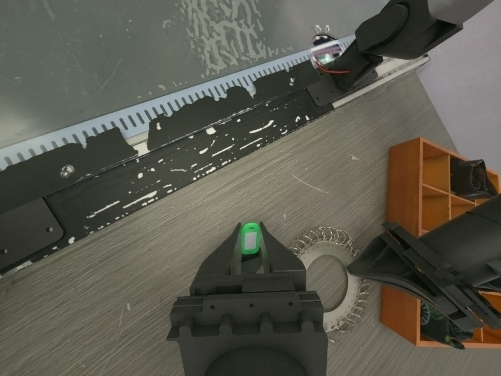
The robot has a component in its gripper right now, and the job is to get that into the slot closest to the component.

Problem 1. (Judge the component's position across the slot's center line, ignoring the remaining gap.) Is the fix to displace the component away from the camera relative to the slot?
No
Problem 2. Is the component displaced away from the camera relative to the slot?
Yes
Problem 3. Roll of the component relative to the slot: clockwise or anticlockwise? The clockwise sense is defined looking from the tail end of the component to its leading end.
Clockwise
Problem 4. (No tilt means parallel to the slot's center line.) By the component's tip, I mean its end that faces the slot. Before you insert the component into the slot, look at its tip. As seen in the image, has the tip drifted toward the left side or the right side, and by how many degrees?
The left side, 5 degrees
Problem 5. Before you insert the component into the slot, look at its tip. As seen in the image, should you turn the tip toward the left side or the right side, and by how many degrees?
The right side, 5 degrees
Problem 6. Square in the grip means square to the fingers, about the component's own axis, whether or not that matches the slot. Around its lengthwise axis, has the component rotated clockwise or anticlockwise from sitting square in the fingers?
Anticlockwise
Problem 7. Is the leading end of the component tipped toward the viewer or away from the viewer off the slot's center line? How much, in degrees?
0°
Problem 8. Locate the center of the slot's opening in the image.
[249, 257]
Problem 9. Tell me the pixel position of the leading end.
[249, 253]
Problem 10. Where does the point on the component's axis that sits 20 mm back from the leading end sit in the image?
[250, 242]
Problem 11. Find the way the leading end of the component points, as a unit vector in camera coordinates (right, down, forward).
[-0.04, 0.86, 0.50]
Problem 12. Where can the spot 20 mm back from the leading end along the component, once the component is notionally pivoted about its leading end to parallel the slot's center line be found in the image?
[248, 242]
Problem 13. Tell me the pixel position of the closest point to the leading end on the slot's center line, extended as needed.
[249, 255]
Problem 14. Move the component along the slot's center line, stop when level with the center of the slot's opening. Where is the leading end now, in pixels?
[249, 255]
